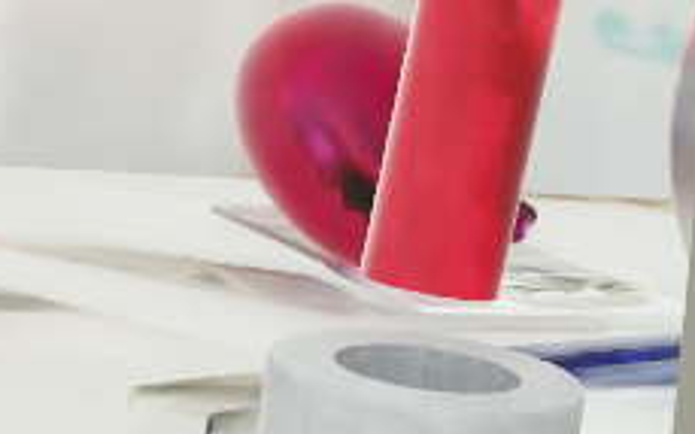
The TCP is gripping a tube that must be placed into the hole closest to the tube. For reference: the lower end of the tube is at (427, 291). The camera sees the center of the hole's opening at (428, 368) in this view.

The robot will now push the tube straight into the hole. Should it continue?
No. Swing the tube's top 7 degrees left and 4 degrees closer to the camera, pivoting on its bottom. Move the tube 3 mm closer to the camera. Then slide it straight in.
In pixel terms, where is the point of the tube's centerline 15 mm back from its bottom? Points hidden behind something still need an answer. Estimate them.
(467, 140)
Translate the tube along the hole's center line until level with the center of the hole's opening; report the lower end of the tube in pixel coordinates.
(418, 359)
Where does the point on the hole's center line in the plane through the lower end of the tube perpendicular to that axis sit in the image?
(437, 298)
